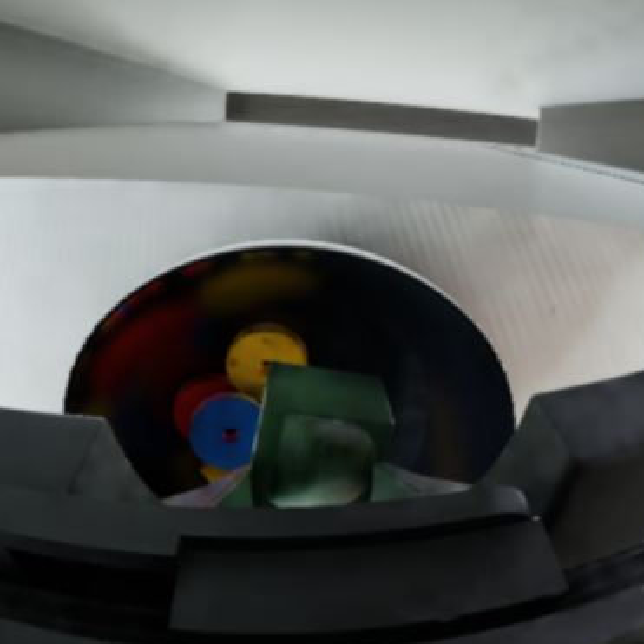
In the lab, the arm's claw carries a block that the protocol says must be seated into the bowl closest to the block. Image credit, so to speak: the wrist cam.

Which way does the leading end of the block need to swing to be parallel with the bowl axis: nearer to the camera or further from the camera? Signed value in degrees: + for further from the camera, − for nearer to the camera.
-1
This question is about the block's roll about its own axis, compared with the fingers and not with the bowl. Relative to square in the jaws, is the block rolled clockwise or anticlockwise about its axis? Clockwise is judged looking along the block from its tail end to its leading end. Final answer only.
Clockwise
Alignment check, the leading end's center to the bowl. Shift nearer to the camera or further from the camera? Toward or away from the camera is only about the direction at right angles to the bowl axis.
Further
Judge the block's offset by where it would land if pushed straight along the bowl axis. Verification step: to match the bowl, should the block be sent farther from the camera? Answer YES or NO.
YES
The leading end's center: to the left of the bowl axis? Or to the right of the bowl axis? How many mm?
Right, 9.8 mm
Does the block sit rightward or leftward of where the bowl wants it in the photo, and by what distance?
Rightward, 9.8 mm
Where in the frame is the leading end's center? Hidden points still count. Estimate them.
(315,416)
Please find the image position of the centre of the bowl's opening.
(285,471)
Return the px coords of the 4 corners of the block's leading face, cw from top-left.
(270,358), (381,376), (355,465), (252,450)
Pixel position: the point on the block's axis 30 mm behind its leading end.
(316,469)
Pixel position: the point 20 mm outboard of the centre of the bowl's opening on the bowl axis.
(283,506)
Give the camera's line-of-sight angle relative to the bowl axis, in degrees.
39°
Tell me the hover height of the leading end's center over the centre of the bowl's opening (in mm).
2.6 mm
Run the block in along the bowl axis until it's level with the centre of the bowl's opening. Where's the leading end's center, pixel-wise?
(315,412)
